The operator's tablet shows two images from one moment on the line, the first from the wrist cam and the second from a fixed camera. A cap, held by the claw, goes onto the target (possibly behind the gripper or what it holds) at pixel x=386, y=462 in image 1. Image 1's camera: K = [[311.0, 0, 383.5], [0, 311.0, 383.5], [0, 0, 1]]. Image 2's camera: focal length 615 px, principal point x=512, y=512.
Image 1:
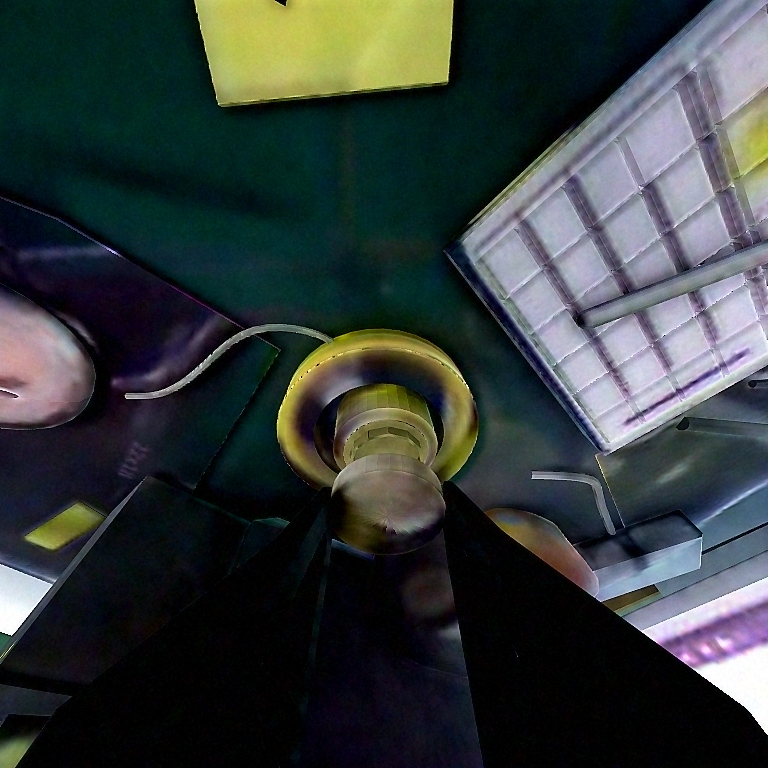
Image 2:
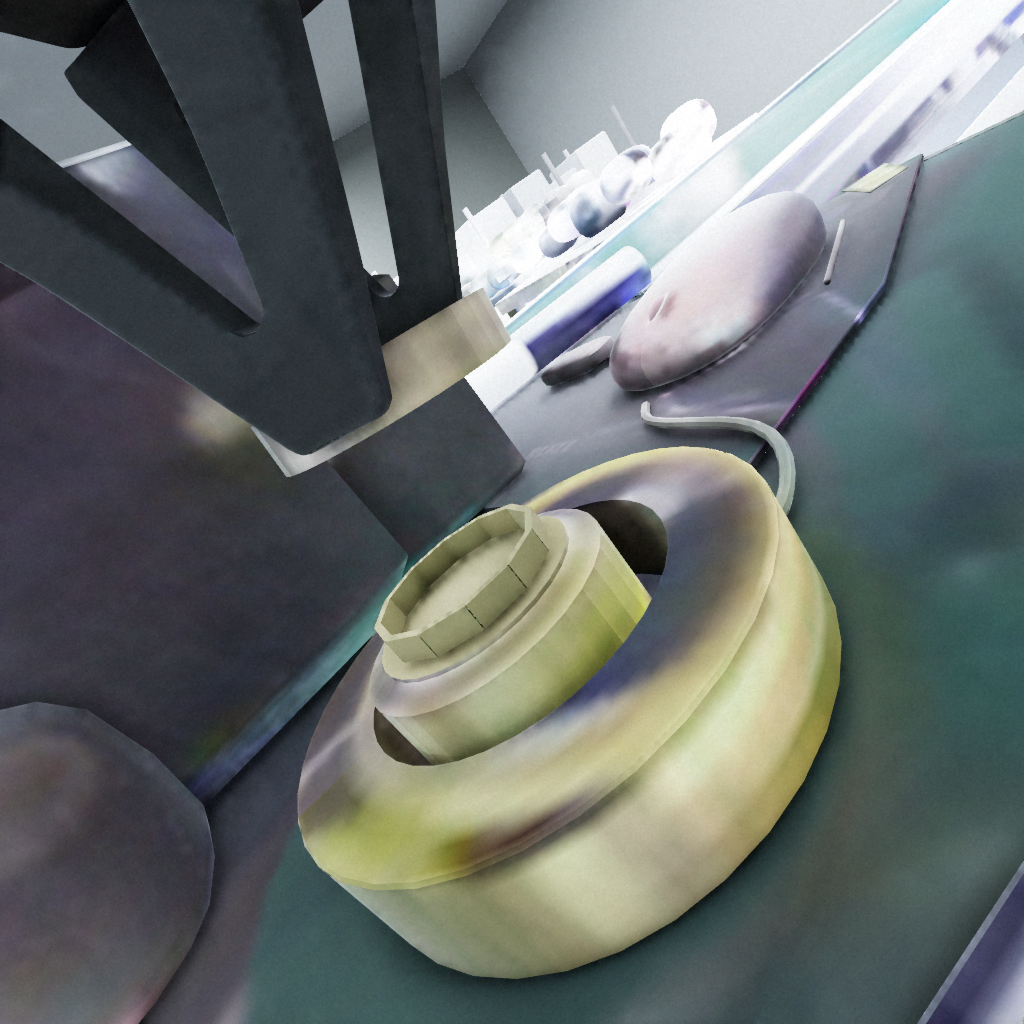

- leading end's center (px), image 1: x=387, y=497
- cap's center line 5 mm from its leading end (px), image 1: x=387, y=508
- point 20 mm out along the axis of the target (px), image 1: x=389, y=499
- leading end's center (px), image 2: x=399, y=405
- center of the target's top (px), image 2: x=452, y=567
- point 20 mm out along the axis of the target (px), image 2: x=378, y=479
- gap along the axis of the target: 28 mm
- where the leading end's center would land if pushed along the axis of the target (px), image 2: x=503, y=536
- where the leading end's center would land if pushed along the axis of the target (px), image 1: x=383, y=445
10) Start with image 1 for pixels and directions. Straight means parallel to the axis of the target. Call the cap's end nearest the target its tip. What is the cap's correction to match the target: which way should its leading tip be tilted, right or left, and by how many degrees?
Left, 3 degrees
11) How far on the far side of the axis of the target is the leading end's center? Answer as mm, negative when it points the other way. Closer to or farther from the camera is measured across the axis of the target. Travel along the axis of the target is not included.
-11
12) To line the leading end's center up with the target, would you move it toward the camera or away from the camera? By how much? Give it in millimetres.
11 mm away
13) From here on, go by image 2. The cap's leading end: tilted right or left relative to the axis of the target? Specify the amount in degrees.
6 deg left
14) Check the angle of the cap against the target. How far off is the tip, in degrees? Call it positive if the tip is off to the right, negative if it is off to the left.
-6°
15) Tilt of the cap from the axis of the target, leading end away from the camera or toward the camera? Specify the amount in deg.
0 deg
